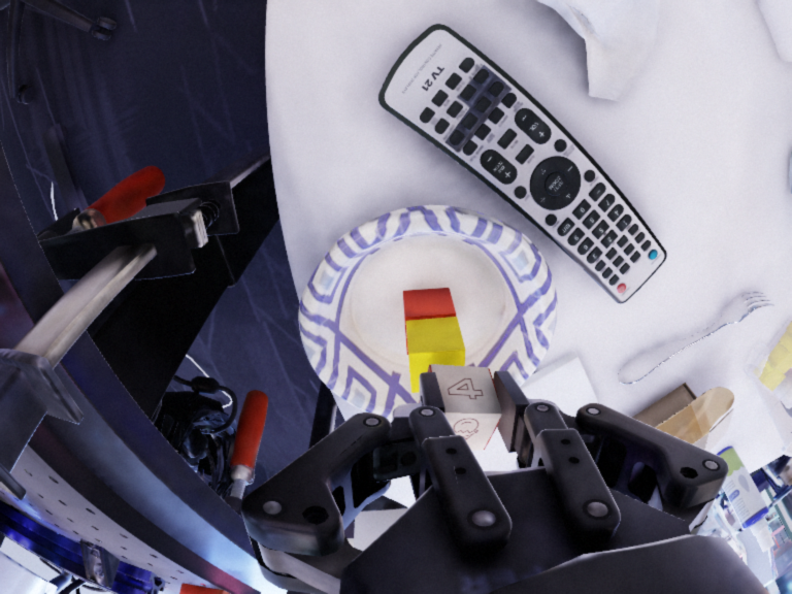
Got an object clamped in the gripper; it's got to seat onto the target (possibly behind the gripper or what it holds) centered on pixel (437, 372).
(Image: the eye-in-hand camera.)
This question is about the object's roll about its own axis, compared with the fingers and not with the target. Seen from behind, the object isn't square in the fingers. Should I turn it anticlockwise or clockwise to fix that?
anticlockwise

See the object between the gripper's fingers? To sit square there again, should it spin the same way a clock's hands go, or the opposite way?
It should spin the opposite way to a clock's hands, by 8°.

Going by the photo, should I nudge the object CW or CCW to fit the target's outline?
Nudge it 13° CCW.

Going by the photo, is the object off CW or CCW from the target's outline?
It's off 13° CW.

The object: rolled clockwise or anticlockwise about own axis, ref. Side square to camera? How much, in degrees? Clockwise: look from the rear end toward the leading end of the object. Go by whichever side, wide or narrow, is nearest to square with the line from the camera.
Clockwise, 22°

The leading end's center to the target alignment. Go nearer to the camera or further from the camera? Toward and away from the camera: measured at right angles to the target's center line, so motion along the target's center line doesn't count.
Further

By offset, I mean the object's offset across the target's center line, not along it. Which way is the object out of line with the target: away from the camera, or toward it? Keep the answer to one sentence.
It is out of line toward the camera.
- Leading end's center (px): (452, 385)
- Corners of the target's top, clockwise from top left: (408, 354), (466, 349), (464, 388), (411, 393)
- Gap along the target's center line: 15 mm
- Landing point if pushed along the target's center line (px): (448, 365)
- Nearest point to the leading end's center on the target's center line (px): (440, 393)
